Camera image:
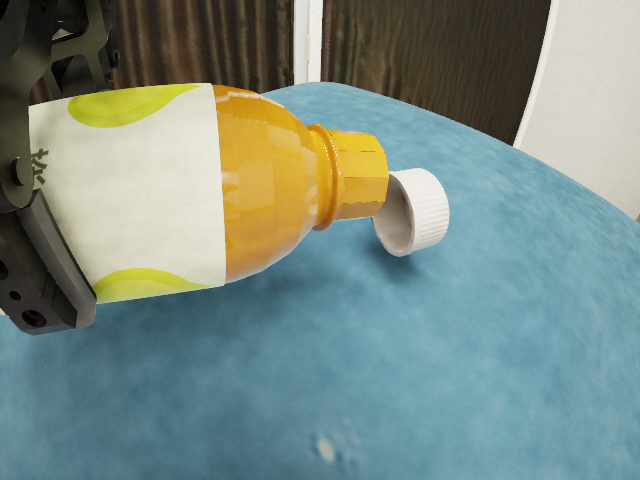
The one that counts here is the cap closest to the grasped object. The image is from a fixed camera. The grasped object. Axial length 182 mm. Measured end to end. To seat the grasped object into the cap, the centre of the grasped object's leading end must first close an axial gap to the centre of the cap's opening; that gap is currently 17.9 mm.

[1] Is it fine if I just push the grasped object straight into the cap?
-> No. Tilt the grasped object's tail end 6° toward the bottom of the picture and 8° to the far side, pivoting on its leading end. Shift the grasped object 19 mm toward the bottom of the picture and 16 mm to the far side. Then push it straight in.
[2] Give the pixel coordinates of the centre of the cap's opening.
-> (389, 215)
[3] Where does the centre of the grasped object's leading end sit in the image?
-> (361, 175)
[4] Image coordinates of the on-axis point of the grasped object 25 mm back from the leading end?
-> (304, 177)
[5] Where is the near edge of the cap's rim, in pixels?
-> (410, 213)
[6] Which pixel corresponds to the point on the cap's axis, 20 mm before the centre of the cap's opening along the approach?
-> (351, 223)
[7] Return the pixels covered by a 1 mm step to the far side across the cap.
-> 1.0
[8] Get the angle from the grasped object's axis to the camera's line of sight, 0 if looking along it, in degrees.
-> 57
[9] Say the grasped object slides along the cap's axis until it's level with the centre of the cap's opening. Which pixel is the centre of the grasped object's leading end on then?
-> (398, 169)
